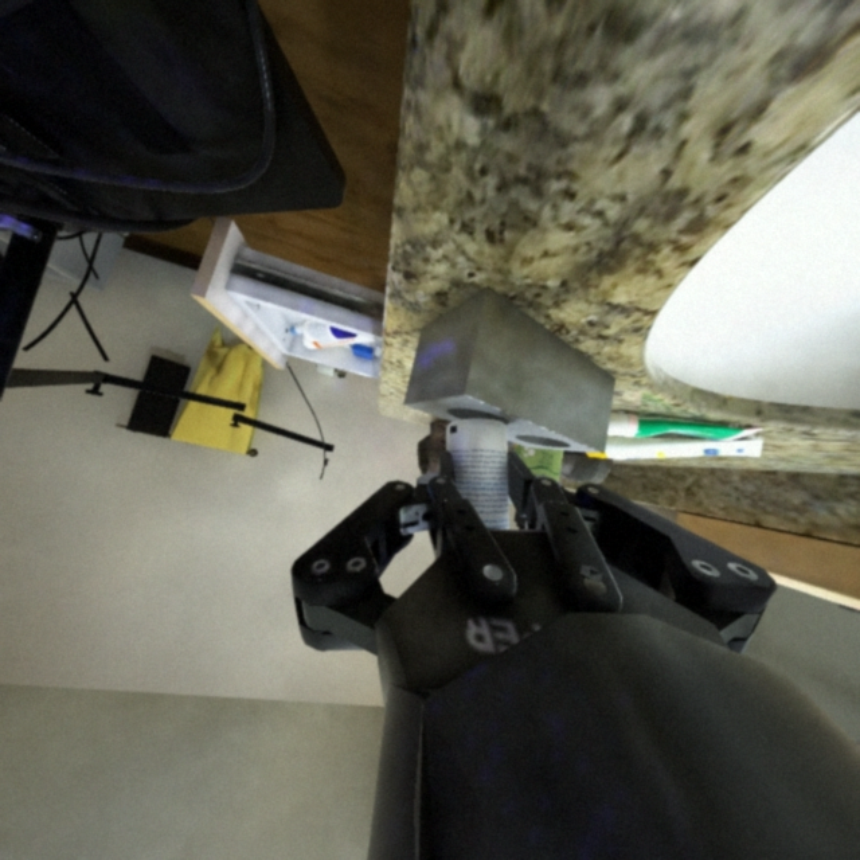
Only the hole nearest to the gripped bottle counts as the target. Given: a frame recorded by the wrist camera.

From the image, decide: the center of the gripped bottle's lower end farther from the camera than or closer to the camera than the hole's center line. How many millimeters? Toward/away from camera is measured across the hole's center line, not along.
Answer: Can't tell exactly from this view: somewhere between 16 mm closer and 2 mm farther. I'd look again from closer, or from another side.
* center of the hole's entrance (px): (477, 417)
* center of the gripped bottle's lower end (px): (476, 423)
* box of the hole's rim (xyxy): [447, 408, 509, 425]
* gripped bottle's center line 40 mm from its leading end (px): (476, 487)
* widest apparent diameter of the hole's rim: 63 px
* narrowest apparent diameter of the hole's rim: 13 px
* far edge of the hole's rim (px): (476, 423)
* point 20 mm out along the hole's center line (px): (471, 447)
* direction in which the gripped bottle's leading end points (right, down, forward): [0.02, -0.99, 0.17]
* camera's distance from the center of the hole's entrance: 17.9 cm
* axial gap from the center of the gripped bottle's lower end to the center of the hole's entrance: 5 mm
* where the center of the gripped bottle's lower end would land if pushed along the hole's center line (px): (477, 416)
